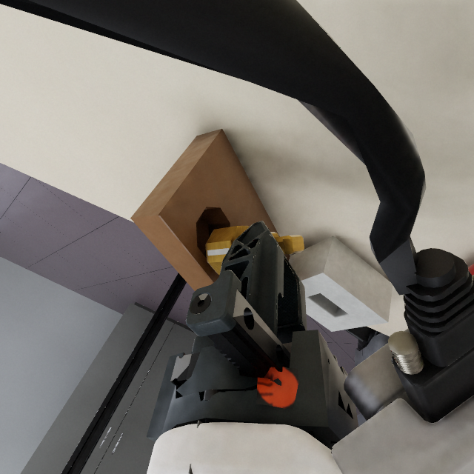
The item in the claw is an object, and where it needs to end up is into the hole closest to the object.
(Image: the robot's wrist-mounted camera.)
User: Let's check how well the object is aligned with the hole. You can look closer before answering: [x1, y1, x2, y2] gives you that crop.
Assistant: [180, 180, 330, 330]
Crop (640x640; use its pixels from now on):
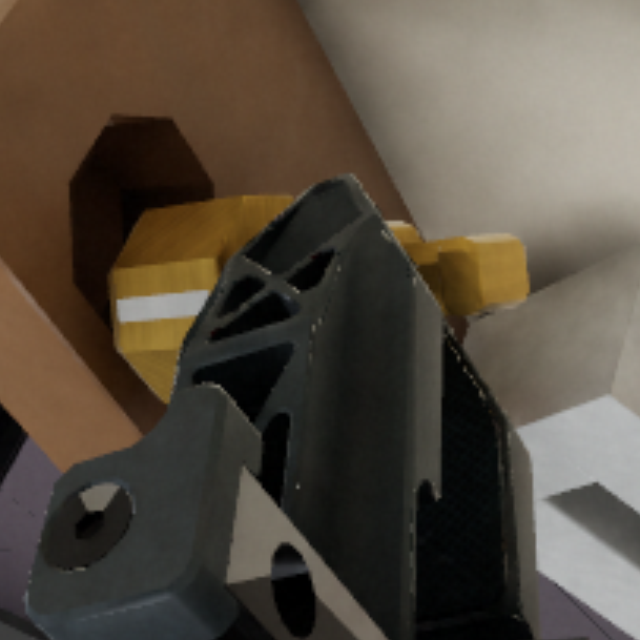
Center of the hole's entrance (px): (148, 229)
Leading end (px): (163, 305)
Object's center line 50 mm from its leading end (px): (492, 272)
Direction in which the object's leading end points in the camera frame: [-0.81, 0.10, 0.58]
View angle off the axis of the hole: 51 degrees
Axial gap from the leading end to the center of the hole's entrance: 2.1 mm
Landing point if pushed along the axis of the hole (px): (151, 305)
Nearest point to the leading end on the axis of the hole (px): (159, 229)
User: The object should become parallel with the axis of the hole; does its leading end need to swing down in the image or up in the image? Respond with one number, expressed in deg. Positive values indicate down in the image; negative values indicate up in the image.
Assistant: -4
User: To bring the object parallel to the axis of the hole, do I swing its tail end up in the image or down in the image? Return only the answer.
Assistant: Down
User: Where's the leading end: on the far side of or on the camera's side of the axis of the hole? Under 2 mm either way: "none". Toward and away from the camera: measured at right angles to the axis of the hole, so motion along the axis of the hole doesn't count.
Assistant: none
